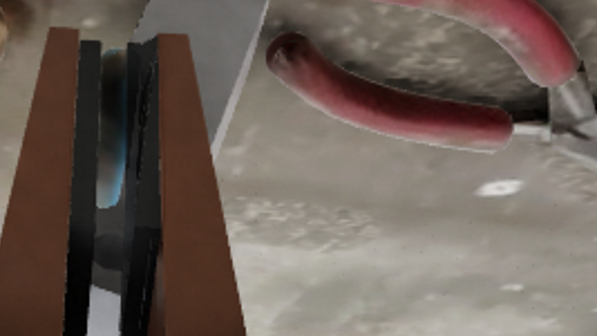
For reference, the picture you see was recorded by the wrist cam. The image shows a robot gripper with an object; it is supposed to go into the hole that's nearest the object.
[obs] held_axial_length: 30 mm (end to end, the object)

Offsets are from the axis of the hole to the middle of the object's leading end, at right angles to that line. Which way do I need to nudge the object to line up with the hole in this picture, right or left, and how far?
Right, 2.5 mm

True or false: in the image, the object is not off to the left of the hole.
False

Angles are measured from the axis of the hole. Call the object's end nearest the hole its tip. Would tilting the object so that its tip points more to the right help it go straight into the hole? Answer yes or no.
no

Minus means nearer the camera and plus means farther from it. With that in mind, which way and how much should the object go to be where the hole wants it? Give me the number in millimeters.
-5.4 mm

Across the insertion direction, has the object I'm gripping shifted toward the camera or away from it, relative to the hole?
It has shifted away from the camera.

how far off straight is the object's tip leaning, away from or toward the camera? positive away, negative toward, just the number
-12°

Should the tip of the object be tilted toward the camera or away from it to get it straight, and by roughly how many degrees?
Away from the camera, 12°
